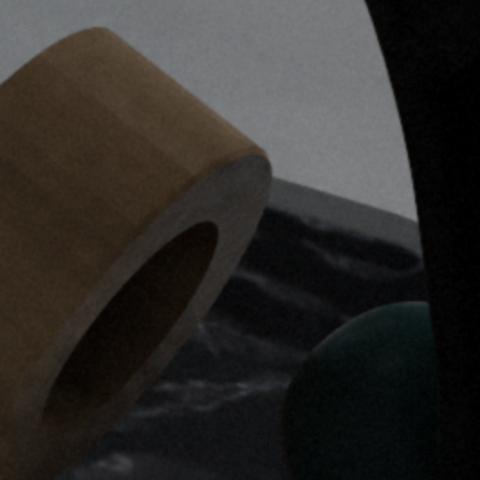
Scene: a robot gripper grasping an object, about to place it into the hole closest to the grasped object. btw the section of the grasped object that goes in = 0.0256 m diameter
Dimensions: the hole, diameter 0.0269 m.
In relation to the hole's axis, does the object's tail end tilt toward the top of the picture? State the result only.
No
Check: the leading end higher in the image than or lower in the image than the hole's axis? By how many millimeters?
Higher, 12.2 mm
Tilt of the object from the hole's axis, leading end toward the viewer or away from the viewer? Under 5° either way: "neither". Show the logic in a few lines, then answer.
If it were straight, the object would be seen about 78° from end-on
It's seen about 89° from end-on
Its tail end leans 89 - 78 = 11° away from the viewer, so its leading end points toward the viewer
So: Toward
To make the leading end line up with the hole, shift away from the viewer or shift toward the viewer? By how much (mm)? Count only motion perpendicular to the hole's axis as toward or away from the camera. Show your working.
Leading end at (332, 332), hole at (130, 329)
Gap along the axis ≈ 15.1 mm
Pushed straight in, it lands at (215, 240)
Its miss has a component of 11.3 px away from the viewer
Scale that way ≈ 2.44 px/mm
Offset = 11.3 / 2.44 = 4.6 mm
So: Toward, 4.6 mm
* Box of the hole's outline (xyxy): [40, 221, 218, 436]
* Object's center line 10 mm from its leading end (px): (394, 412)
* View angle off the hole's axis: 76°
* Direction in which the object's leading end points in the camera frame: [-0.61, -0.79, 0.08]
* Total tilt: 18°
